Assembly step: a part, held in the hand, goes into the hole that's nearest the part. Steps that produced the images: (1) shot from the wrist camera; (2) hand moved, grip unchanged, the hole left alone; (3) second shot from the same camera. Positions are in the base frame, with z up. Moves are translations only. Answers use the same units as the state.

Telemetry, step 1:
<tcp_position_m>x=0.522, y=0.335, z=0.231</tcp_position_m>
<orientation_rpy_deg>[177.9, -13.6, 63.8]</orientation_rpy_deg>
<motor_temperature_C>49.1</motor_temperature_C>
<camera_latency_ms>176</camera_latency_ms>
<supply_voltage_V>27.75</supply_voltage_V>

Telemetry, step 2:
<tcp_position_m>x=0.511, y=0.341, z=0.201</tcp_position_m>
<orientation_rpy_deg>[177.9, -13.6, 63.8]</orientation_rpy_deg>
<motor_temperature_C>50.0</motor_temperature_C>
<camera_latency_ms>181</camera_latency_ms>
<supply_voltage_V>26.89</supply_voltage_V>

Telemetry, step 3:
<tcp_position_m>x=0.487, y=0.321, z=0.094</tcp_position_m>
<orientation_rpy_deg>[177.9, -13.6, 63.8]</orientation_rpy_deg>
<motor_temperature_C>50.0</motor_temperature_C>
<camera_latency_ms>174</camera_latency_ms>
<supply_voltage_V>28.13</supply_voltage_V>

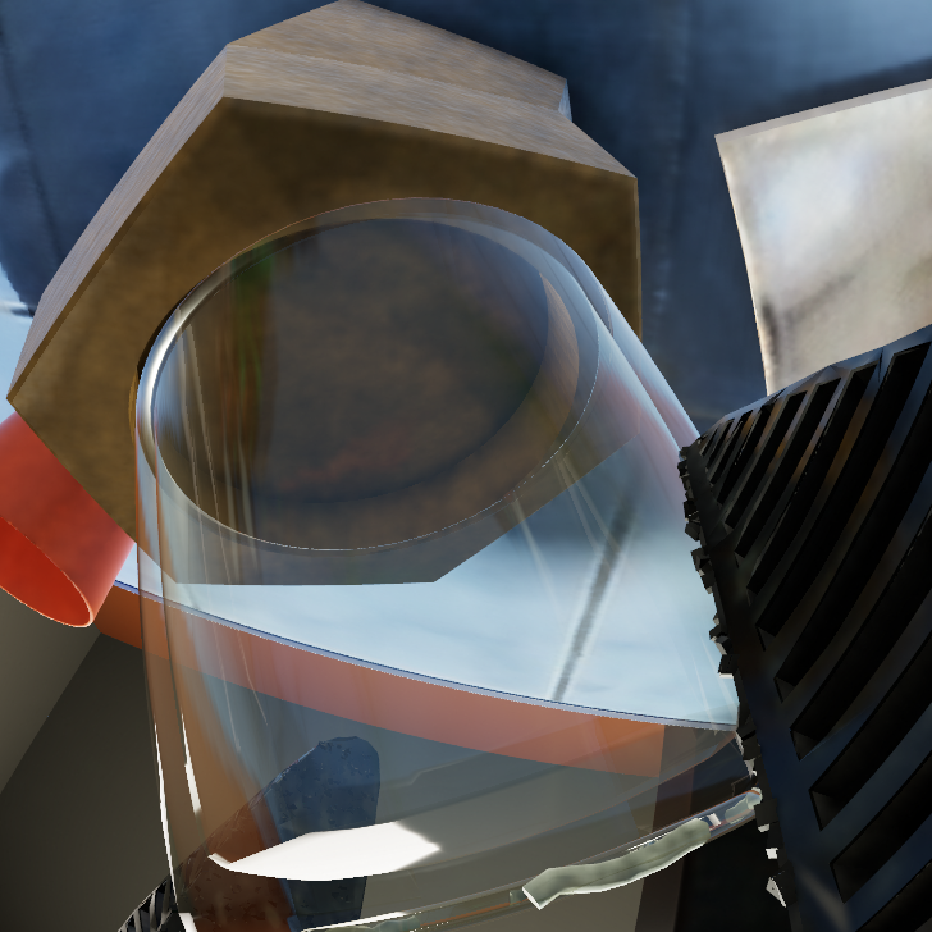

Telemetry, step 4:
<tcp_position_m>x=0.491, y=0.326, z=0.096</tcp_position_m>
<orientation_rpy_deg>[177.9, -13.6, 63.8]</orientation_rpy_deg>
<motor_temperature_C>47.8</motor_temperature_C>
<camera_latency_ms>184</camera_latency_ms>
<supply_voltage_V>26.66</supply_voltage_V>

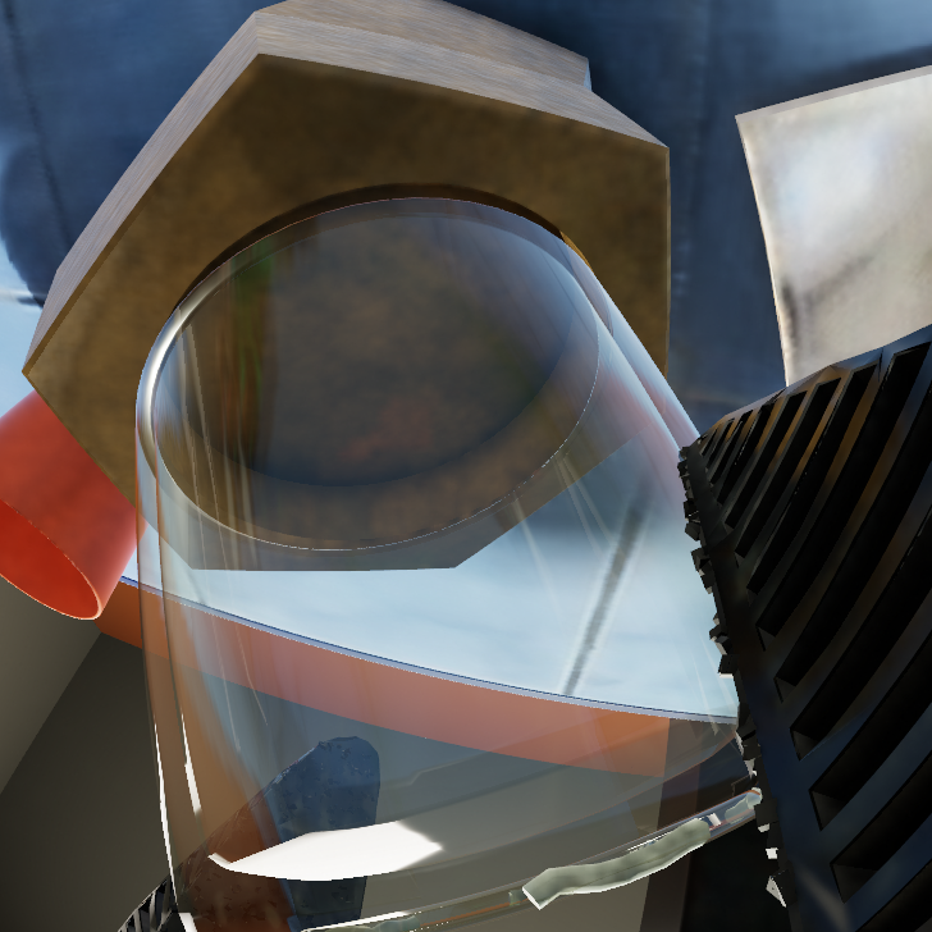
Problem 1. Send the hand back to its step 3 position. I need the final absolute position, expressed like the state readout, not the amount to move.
x=0.487, y=0.321, z=0.094
